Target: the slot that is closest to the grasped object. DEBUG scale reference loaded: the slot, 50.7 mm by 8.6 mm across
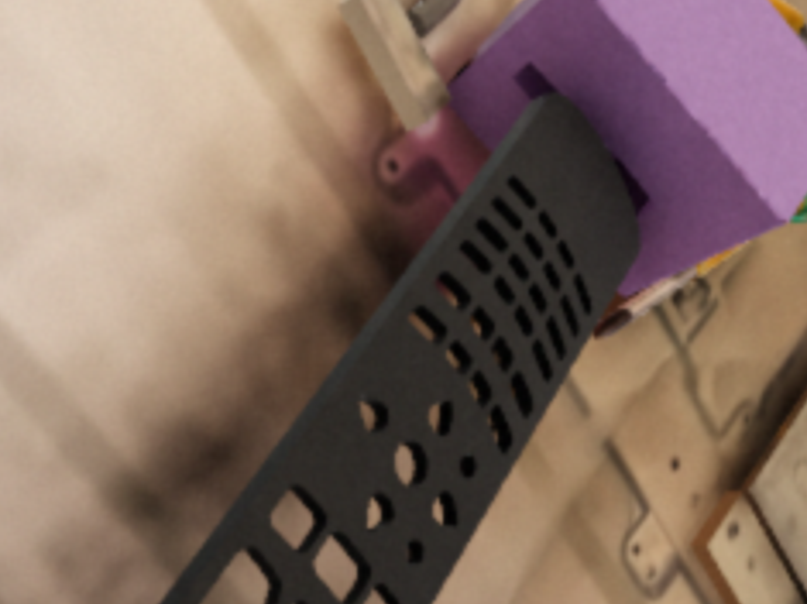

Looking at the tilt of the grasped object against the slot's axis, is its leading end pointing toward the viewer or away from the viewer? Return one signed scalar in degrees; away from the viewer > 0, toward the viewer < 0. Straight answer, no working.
7.1
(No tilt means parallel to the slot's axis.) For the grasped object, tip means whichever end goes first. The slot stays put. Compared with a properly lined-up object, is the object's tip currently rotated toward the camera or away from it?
The tip is rotated 7.1° away from the camera.
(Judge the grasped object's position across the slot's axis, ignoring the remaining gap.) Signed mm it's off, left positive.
-6 mm
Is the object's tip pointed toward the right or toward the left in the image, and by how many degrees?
Toward the left, 2.8°
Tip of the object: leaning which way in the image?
Left
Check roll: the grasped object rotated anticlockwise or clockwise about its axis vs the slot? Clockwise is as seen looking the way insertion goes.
clockwise
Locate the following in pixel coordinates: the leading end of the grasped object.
(599, 160)
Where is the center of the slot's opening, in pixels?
(585, 141)
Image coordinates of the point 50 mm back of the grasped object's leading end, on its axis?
(521, 279)
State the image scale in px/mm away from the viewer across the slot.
3.1
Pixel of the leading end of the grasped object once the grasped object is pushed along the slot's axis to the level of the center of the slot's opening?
(605, 152)
